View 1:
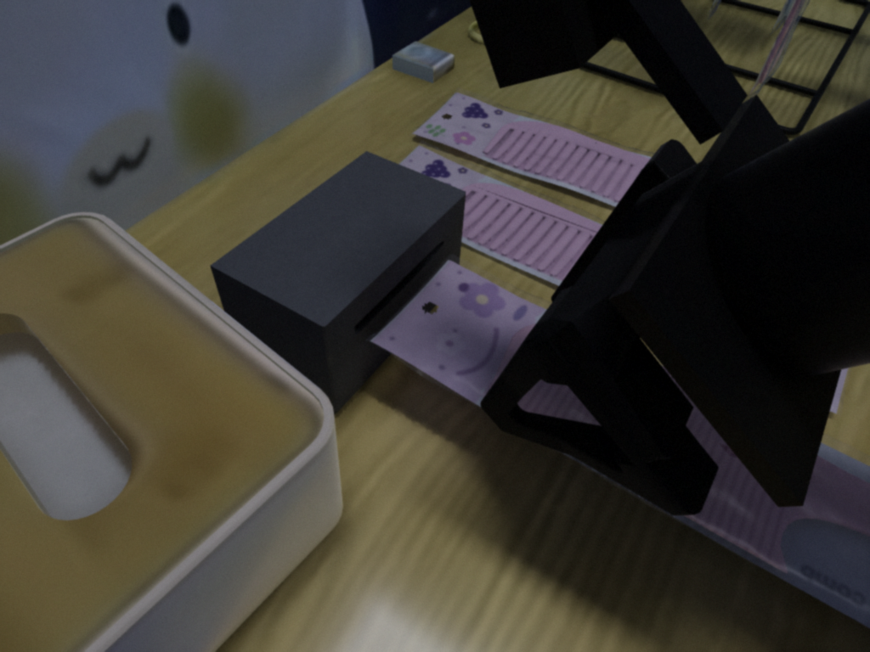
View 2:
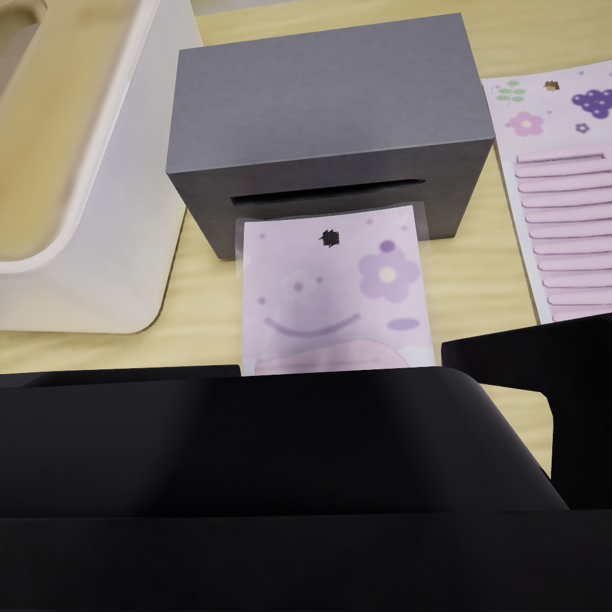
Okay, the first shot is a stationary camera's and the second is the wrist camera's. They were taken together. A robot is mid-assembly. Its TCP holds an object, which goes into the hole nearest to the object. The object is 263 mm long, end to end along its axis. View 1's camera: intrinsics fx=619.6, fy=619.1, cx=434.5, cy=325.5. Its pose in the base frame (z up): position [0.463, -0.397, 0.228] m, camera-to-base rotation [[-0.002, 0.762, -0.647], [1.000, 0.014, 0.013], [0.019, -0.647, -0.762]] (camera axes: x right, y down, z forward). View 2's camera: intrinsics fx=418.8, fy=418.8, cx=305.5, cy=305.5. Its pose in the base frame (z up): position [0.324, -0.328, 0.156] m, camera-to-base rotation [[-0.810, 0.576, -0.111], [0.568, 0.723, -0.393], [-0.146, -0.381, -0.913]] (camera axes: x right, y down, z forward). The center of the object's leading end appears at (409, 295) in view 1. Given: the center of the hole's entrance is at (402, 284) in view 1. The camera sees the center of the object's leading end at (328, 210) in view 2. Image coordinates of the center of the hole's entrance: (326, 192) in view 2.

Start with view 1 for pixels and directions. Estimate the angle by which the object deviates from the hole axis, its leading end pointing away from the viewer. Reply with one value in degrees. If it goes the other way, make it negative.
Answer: -1
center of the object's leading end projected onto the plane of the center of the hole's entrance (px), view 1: (402, 292)
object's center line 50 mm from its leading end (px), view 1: (513, 347)
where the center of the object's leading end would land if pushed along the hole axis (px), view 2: (327, 201)

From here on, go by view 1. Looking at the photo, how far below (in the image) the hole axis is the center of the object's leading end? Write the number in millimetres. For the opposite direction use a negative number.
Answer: +3.0

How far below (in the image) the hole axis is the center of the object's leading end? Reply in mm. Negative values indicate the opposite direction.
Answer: +3.0
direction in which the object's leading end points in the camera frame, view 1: [-0.84, -0.43, 0.32]

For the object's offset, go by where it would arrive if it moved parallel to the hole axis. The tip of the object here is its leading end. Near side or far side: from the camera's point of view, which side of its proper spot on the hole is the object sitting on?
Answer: Far side
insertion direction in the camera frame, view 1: [-0.84, -0.42, 0.34]
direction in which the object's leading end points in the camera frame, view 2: [-0.05, -0.93, 0.37]
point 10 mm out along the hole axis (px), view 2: (328, 217)

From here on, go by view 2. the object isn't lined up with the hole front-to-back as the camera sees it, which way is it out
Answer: back, away from the camera

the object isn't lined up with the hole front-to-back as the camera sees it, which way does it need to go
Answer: forward, toward the camera

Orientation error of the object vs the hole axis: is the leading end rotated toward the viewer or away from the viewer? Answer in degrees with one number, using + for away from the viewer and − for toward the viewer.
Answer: -1
